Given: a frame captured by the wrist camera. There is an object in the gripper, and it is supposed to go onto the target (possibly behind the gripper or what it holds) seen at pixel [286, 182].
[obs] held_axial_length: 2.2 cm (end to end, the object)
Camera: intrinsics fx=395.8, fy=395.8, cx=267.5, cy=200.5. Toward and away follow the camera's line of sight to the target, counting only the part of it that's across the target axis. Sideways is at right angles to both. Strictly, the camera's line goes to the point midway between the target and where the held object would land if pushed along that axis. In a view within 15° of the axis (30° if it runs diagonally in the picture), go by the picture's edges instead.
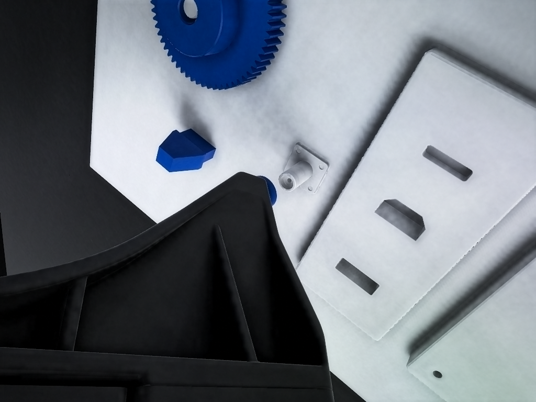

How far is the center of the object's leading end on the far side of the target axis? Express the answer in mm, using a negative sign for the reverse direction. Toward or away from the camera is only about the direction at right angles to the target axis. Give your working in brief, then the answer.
Leading end at (263, 191), target at (286, 182)
Gap along the axis ≈ 5.0 mm
Pushed straight on, it lands at (270, 187)
Its miss has a component of 16.2 px to the far side
Scale that way ≈ 1.83 px/mm
Offset = 16.2 / 1.83 = 8.9 mm
Answer: 8.9

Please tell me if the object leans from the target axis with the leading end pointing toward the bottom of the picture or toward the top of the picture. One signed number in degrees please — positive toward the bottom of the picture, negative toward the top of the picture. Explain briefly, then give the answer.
Leading end at (263, 191)
10 mm back along its center line: (248, 199)
If it were straight, that would be at (249, 201)
The difference has a component of 1.7 px toward the top of the picture
At about 2.52 px/mm, that's 1.7 / 2.52 = 0.7 mm
Its tail end leans asin(0.7 / 10) = 4° that way, so its leading end points toward the bottom of the picture
Answer: 4
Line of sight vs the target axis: 39°
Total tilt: 4°
